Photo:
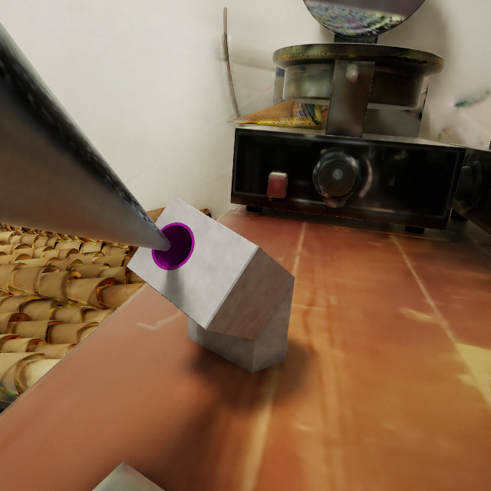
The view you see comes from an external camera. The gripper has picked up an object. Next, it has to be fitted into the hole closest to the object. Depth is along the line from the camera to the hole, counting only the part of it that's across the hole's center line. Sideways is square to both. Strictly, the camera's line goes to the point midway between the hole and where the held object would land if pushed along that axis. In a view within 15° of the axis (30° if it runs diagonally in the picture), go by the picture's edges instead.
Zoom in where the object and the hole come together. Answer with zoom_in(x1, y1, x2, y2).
zoom_in(40, 170, 200, 330)
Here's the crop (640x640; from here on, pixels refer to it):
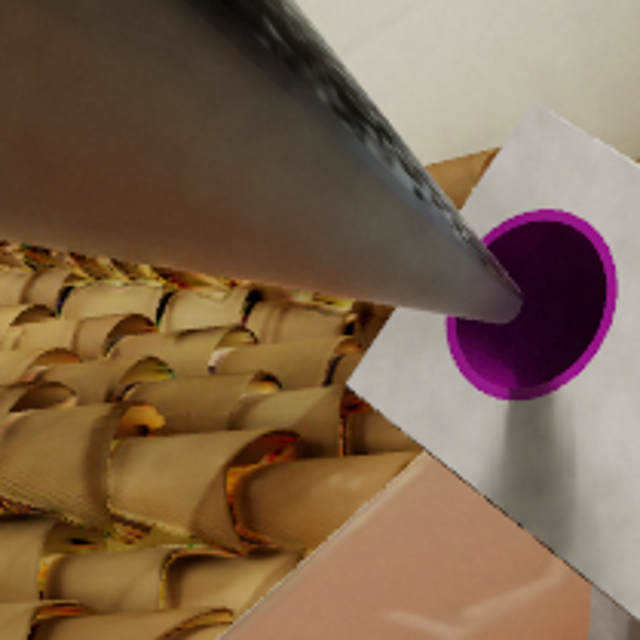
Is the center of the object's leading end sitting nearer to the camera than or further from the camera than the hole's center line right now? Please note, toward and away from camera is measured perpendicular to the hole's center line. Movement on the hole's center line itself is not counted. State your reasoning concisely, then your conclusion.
Leading end at (515, 310), hole at (529, 303)
Gap along the axis ≈ 3.7 mm
Pushed straight in, it lands at (535, 321)
Its miss has a component of 13.6 px nearer to the camera
Scale that way ≈ 8.27 px/mm
Offset = 13.6 / 8.27 = 1.6 mm
So: Nearer
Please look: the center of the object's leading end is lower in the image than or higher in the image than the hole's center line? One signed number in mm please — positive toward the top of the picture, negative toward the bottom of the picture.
-1.3
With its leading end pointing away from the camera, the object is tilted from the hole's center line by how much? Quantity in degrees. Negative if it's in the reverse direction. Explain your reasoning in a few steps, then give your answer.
If it were straight, the object would be seen about 37° from end-on
It's seen about 37° from end-on
Its rear end leans 37 - 37 = 0°
So: 0
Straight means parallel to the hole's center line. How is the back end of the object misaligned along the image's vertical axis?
Tilted up
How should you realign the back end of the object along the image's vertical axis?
Tilt it down
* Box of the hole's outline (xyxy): [455, 220, 606, 388]
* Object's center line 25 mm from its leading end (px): (353, 214)
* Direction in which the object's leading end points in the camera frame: [0.35, 0.32, 0.88]
